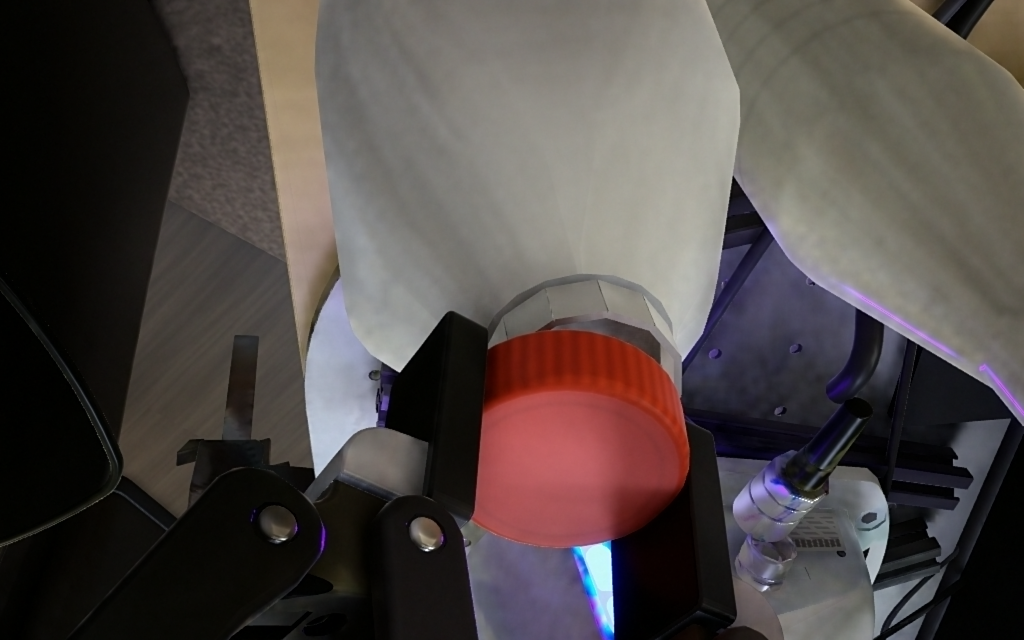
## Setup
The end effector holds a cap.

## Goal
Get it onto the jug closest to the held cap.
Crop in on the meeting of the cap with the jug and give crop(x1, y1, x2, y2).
crop(330, 240, 730, 640)
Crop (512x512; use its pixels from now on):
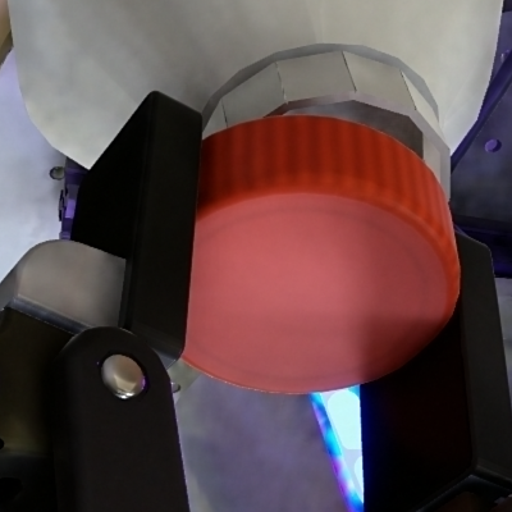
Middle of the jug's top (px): x=329, y=196
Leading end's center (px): x=296, y=224
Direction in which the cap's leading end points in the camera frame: [0.01, -0.64, 0.77]
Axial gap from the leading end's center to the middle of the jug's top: 4.7 mm
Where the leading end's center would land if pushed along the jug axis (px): x=290, y=201
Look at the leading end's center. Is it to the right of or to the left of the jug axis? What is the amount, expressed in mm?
Left, 5.2 mm
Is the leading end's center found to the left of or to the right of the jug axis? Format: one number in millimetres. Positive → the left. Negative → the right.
5.2
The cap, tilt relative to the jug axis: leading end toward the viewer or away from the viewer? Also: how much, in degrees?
Toward, 1°
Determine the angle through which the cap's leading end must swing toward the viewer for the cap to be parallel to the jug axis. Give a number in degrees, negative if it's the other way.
-1
